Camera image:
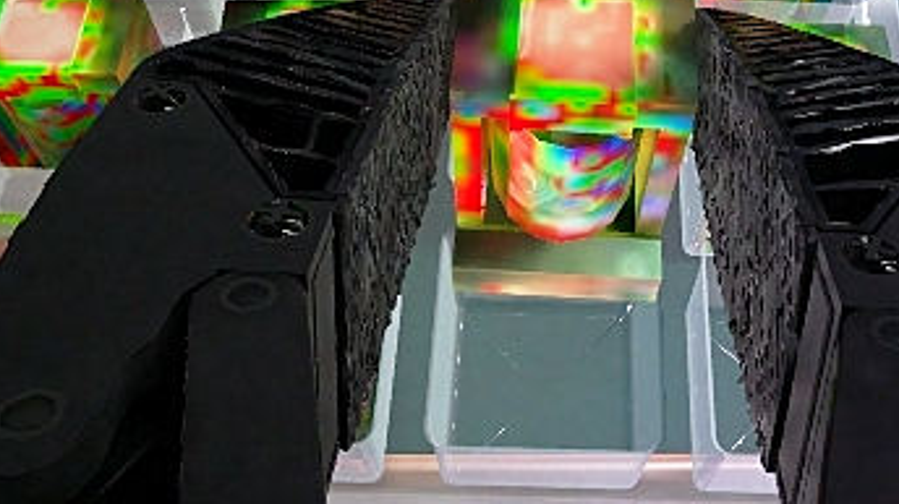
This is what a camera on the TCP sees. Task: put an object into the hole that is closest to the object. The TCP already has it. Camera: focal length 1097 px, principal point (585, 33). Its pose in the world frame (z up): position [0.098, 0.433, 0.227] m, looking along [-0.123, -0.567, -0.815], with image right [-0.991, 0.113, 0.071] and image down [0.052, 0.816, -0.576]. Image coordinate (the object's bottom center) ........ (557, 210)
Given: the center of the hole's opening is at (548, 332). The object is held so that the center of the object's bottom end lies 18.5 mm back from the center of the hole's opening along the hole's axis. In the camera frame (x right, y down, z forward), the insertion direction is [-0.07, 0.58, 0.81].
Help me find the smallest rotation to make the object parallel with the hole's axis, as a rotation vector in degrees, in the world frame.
[0, 0, 0]
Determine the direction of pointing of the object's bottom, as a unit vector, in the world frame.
[0.00, 0.00, -1.00]
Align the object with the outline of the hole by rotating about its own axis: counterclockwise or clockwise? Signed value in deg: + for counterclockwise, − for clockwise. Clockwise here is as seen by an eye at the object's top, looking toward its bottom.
+1
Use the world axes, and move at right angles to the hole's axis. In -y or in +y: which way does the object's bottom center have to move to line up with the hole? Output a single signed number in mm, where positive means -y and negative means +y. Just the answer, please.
-15
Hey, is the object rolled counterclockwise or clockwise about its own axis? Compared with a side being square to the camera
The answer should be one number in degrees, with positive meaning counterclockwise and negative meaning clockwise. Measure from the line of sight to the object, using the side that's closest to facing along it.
+3
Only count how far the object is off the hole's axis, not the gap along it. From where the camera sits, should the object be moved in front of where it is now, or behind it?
in front
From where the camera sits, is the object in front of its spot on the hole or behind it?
behind
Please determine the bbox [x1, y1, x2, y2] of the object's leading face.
[473, 127, 633, 300]
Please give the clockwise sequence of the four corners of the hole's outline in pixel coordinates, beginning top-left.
(443, 224), (658, 232), (665, 454), (423, 447)
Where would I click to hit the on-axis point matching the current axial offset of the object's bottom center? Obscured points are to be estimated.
(553, 292)
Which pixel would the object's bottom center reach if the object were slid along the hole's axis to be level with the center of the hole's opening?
(552, 254)
